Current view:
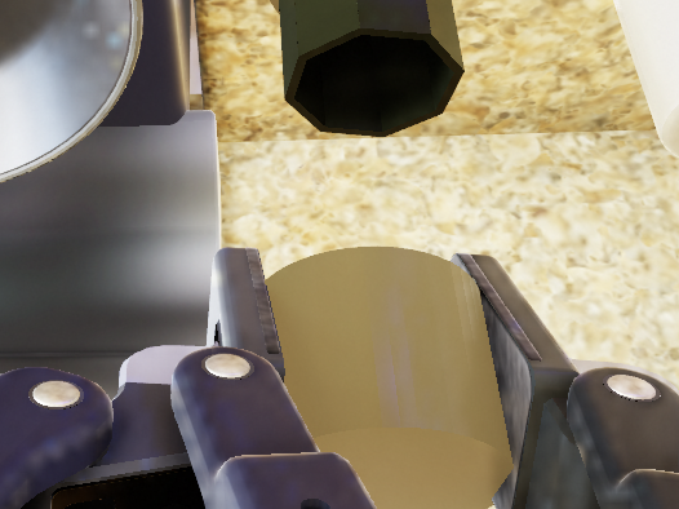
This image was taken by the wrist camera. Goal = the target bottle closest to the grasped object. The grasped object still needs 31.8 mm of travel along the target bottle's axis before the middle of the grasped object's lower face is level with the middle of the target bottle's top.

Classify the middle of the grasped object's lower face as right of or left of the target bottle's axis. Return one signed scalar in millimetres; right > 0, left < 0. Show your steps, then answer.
Leading end at x=362, y=308, target bottle at x=372, y=85
Gap along the axis ≈ 31.8 mm
Pushed straight on, it lands at x=345, y=127
Its miss has a component of 31.0 px left
Scale that way ≈ 6.63 px/mm
Offset = 31.0 / 6.63 = 4.7 mm
Answer: -4.7
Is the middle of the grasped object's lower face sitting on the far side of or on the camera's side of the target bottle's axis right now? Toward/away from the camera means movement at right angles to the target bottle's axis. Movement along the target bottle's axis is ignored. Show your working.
Leading end at x=362, y=308, target bottle at x=372, y=85
Gap along the axis ≈ 31.8 mm
Pushed straight on, it lands at x=345, y=127
Its miss has a component of 38.6 px away from the camera
Scale that way ≈ 3.97 px/mm
Offset = 38.6 / 3.97 = 9.7 mm
Answer: Far side
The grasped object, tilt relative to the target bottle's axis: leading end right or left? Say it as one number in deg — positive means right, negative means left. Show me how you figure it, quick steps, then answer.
Leading end at x=362, y=308
20 mm back along its center line: x=377, y=442
If it were straight, that would be at x=375, y=446
The difference has a component of 2.4 px right
At about 7.91 px/mm, that's 2.4 / 7.91 = 0.3 mm
Its back end leans asin(0.3 / 20) = 1° that way, so its leading end points left
Answer: -1
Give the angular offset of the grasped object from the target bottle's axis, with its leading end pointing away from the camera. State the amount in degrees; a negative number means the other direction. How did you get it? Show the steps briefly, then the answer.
If it were straight, the grasped object would be seen about 63° from end-on
It's seen about 59° from end-on
Its back end leans 63 - 59 = 4° towards the camera, so its leading end points away from the camera
Answer: +4
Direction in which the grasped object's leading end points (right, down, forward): [0.04, -0.76, 0.65]
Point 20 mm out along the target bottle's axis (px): x=385, y=197
